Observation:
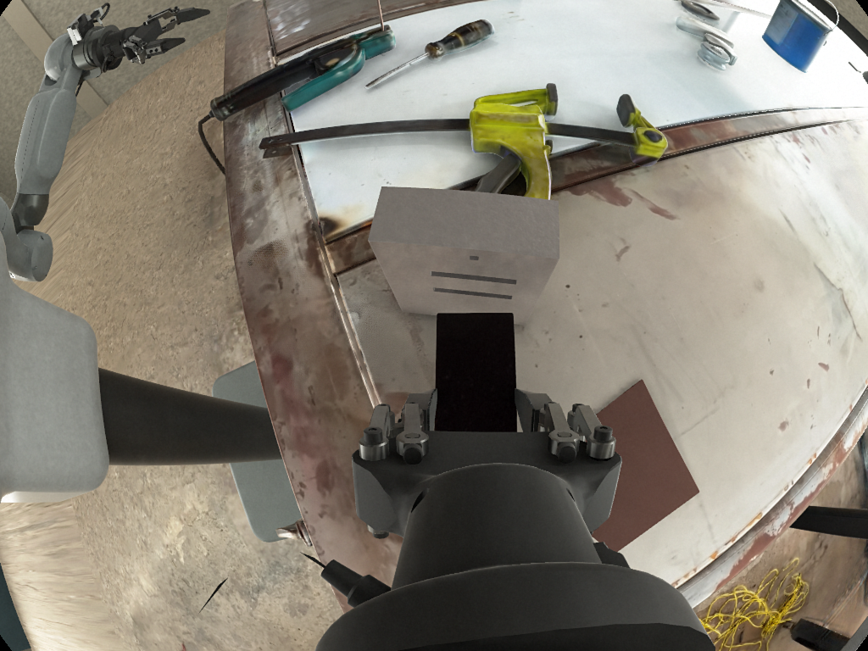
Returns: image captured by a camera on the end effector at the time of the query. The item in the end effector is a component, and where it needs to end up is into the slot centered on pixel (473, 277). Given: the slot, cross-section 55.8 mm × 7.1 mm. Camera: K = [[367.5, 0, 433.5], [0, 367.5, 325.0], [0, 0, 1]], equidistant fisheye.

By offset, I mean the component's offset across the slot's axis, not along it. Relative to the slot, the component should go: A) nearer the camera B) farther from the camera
A
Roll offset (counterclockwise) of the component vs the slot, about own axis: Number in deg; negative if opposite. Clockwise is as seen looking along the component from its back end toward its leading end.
-0.4
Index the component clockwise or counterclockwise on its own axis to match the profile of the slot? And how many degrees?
counterclockwise, 0.4°
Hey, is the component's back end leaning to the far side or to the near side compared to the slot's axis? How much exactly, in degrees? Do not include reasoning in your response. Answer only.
near side, 1.3°
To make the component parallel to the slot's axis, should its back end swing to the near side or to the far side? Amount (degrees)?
far side, 1.3°
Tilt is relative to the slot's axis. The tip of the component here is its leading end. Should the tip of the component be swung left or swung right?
It should be swung right.
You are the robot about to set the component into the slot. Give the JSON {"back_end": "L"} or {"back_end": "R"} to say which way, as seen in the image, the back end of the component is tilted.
{"back_end": "R"}
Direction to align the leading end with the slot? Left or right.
left
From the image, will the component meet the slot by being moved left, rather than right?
Yes
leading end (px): (475, 313)
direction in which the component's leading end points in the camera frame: [0.02, -0.95, 0.31]
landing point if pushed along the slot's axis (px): (477, 290)
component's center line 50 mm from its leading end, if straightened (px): (466, 387)
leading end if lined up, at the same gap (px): (470, 301)
